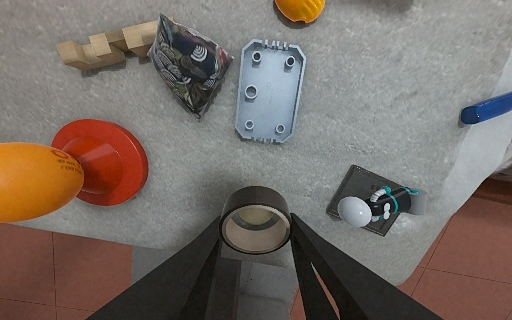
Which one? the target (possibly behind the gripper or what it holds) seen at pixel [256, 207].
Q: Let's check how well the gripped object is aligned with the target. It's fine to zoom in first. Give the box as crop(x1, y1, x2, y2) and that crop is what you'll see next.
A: crop(190, 160, 290, 260)
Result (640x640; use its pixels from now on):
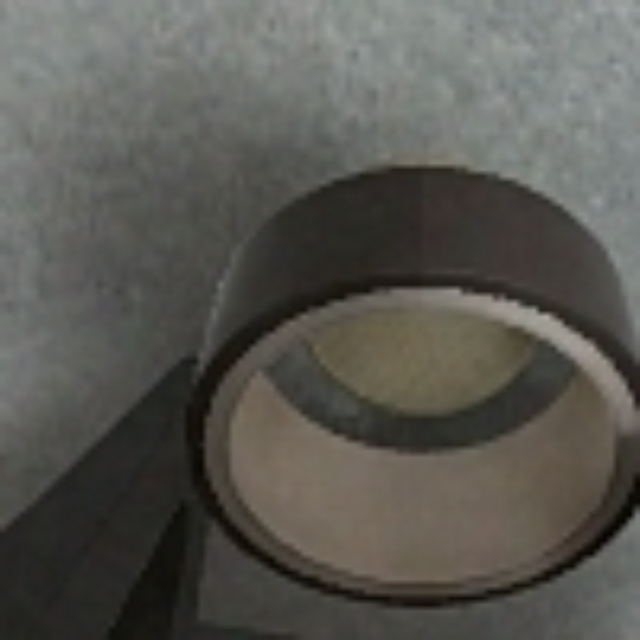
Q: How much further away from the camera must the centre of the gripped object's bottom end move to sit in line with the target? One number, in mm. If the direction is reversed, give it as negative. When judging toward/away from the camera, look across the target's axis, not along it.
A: 0
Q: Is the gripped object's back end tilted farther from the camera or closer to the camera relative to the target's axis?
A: farther
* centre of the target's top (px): (422, 305)
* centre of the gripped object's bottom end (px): (421, 334)
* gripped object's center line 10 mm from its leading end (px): (422, 403)
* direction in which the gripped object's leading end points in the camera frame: [-0.01, -0.42, 0.91]
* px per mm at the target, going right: 7.9
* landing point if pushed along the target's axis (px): (420, 302)
